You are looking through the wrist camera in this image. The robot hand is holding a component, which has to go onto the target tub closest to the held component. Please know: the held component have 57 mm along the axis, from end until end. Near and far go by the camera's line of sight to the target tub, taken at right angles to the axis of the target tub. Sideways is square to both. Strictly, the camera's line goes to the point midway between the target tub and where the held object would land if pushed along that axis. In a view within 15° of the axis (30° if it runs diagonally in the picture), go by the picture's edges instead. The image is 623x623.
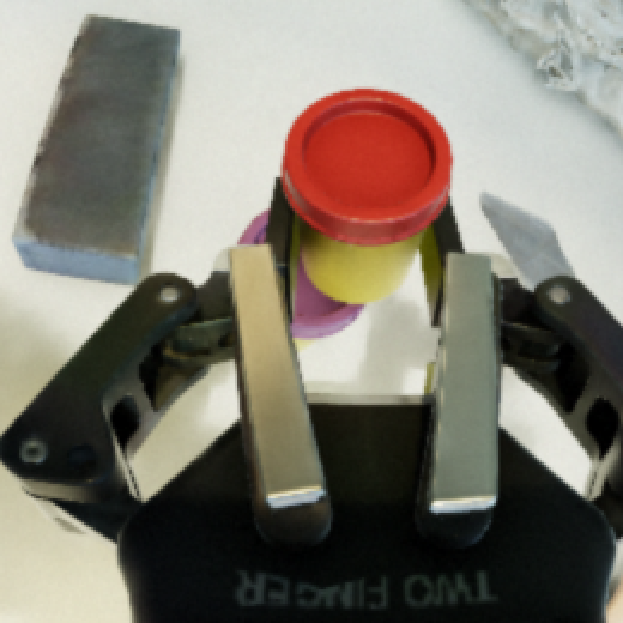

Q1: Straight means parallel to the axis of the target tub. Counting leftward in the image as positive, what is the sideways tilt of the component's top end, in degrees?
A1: 13°

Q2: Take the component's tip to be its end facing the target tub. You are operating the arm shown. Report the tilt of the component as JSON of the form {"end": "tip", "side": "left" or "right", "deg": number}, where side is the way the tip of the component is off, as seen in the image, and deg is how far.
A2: {"end": "tip", "side": "right", "deg": 13}

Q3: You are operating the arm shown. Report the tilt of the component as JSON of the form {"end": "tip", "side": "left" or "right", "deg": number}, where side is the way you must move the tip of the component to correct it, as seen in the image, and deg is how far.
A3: {"end": "tip", "side": "left", "deg": 13}

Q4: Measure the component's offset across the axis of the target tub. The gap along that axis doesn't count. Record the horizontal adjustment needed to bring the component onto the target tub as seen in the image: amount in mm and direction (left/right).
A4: 12 mm left

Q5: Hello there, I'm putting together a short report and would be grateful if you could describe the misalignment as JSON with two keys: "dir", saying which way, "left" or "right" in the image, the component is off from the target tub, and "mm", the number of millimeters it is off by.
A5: {"dir": "right", "mm": 12}

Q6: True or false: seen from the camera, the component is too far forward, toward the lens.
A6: False

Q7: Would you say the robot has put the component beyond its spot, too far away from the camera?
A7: Yes

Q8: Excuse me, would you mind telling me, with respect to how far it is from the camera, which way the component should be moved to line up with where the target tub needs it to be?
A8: Nearer the camera
